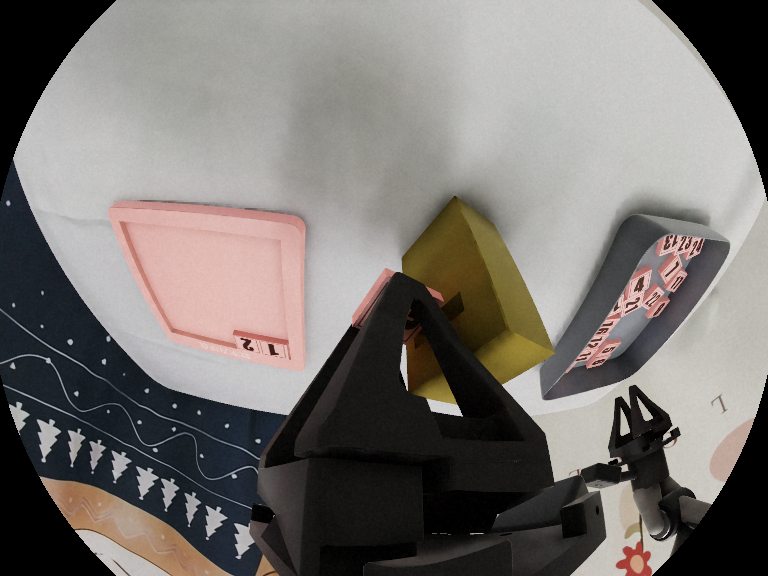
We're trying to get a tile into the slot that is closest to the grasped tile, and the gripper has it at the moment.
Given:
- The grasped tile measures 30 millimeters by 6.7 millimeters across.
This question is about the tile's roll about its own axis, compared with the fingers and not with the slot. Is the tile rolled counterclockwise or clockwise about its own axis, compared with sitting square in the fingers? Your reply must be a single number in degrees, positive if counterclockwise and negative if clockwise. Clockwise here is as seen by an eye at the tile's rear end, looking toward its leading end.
+10.9
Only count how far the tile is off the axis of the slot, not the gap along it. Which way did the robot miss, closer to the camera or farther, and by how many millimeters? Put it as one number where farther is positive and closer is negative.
+5.8 mm
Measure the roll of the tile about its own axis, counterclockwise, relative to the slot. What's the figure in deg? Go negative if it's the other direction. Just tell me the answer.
+10.9
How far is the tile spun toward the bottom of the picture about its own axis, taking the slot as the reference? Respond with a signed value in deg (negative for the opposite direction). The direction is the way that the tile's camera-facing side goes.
-10.9
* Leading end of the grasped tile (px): [423, 320]
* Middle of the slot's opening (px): [436, 322]
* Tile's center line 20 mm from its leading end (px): [387, 306]
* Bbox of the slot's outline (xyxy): [413, 291, 464, 349]
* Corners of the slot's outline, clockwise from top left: [413, 331], [459, 291], [464, 310], [414, 349]
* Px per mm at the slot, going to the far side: 1.2
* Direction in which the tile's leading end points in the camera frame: [0.85, 0.36, 0.38]
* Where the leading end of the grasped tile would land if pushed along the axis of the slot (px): [428, 322]
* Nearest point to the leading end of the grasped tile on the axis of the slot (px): [431, 320]
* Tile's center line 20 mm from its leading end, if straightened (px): [387, 305]
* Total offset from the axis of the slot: 6.0 mm
